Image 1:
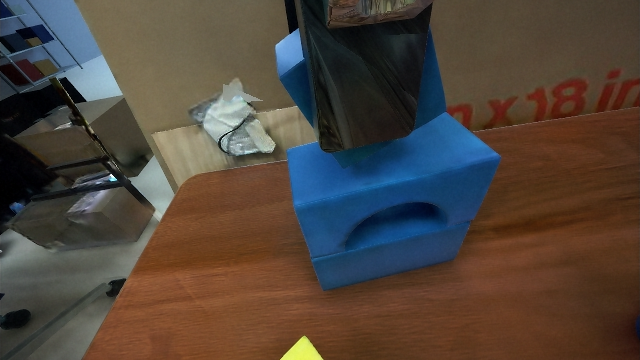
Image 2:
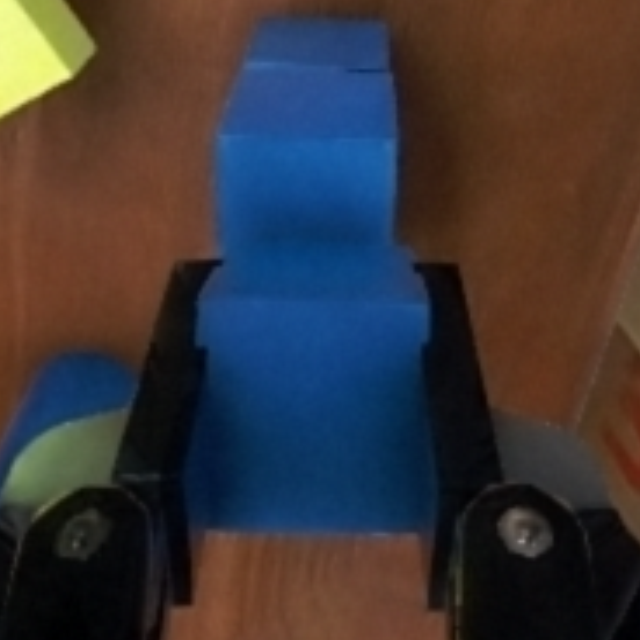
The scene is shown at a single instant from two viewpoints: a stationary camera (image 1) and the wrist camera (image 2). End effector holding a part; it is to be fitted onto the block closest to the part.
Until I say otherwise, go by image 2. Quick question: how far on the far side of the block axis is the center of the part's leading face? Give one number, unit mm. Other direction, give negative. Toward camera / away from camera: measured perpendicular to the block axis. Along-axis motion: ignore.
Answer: -0.9

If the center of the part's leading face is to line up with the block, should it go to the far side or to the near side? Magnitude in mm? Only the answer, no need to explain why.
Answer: far side, 0.9 mm

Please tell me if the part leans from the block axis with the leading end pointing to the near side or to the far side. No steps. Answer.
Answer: far side

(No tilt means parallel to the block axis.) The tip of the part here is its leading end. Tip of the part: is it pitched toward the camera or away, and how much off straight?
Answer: Away, 21°
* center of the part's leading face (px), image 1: (374, 117)
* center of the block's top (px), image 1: (380, 151)
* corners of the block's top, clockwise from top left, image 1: (285, 148), (445, 109), (505, 156), (292, 208)
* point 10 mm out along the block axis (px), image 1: (380, 124)
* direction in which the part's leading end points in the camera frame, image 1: [0.50, 0.60, 0.62]
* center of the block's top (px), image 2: (303, 295)
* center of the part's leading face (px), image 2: (318, 335)
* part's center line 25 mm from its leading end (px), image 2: (313, 404)
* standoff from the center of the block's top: 10.8 mm
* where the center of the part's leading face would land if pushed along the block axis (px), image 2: (322, 292)
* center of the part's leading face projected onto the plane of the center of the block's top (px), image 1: (374, 146)
